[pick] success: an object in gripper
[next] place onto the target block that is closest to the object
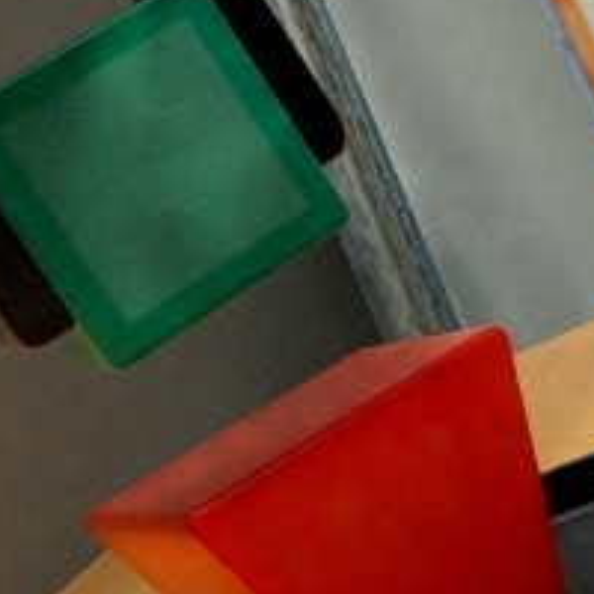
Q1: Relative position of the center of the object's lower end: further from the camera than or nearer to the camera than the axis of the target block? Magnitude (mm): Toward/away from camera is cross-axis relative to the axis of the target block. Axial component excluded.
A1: Can't tell exactly from this view: somewhere between 6 mm nearer and 4 mm further. I'd look again from closer, or from another side.
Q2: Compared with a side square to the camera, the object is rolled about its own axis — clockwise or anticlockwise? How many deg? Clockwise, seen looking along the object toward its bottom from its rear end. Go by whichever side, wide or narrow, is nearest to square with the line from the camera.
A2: 9.8° anticlockwise
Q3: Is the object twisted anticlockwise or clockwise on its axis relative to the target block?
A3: clockwise
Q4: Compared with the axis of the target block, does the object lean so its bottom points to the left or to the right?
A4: right
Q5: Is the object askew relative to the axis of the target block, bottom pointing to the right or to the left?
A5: right
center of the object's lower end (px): [214, 297]
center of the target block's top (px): [285, 420]
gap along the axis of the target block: 16 mm
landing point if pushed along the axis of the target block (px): [287, 425]
